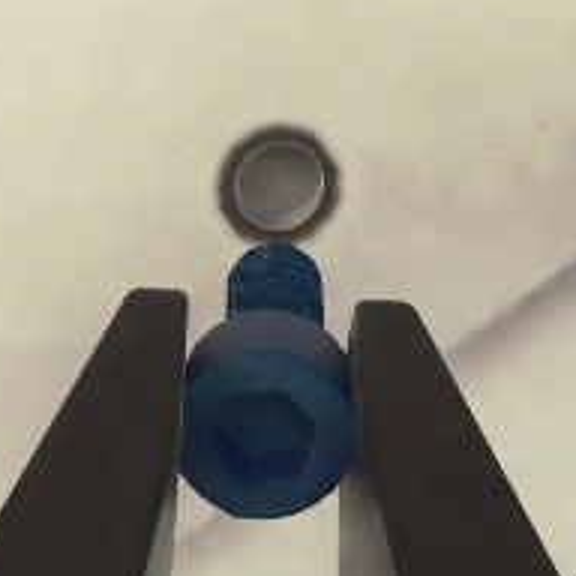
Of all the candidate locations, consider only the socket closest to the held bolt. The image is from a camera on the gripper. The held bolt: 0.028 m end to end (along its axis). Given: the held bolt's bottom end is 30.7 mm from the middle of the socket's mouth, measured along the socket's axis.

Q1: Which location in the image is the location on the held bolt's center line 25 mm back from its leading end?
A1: [267, 417]
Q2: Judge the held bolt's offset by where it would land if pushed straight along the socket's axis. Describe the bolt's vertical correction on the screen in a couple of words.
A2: Move it up
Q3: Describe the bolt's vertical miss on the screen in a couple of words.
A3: Too far down
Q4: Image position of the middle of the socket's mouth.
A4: [278, 187]
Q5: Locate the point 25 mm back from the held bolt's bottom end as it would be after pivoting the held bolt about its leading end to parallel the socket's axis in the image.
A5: [273, 369]
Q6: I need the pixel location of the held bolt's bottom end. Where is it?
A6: [275, 285]
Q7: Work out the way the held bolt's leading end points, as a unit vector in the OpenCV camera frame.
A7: [-0.07, -0.32, 0.94]
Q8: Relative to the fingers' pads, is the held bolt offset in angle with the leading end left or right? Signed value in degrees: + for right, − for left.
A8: +3
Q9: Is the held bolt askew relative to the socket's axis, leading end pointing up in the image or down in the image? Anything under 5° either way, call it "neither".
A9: Up
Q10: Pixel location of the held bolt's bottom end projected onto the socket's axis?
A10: [277, 251]
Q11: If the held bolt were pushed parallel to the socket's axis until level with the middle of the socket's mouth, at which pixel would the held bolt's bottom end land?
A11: [276, 215]
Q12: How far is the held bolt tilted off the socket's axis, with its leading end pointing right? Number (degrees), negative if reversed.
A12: +1
